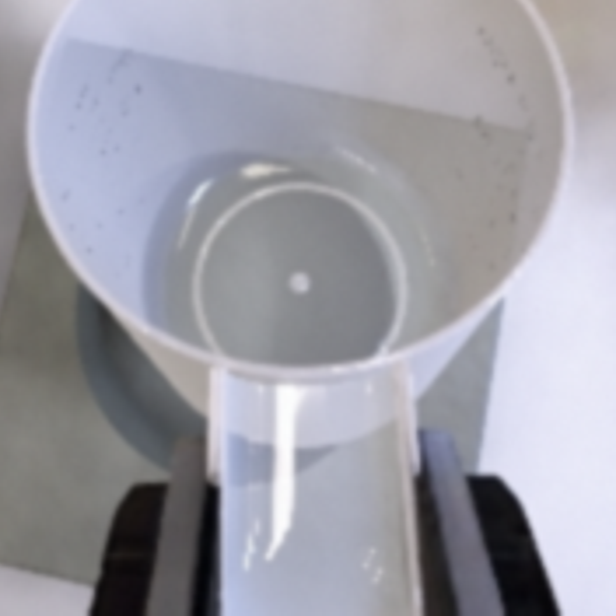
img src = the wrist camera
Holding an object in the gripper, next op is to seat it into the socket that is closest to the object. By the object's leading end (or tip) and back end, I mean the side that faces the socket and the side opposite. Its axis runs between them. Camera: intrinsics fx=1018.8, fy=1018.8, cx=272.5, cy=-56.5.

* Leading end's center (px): [299, 284]
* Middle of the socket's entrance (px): [234, 312]
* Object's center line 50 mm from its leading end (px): [298, 188]
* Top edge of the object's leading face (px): [299, 153]
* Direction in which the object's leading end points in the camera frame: [0.02, 0.61, 0.79]
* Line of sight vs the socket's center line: 10°
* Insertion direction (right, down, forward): [0.03, 0.19, 0.98]
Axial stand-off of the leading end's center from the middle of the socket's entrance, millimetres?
Can't tell exactly from nearly end-on: probably 2 to 29 mm. A look from the side would settle it.
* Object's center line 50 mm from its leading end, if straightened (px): [296, 324]
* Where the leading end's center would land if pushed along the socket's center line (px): [300, 274]
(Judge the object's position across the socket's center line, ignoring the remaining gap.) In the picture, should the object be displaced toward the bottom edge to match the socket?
Yes
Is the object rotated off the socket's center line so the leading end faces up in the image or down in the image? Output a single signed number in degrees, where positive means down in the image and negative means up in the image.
26
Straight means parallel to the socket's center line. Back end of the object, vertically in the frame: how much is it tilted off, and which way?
26°, up
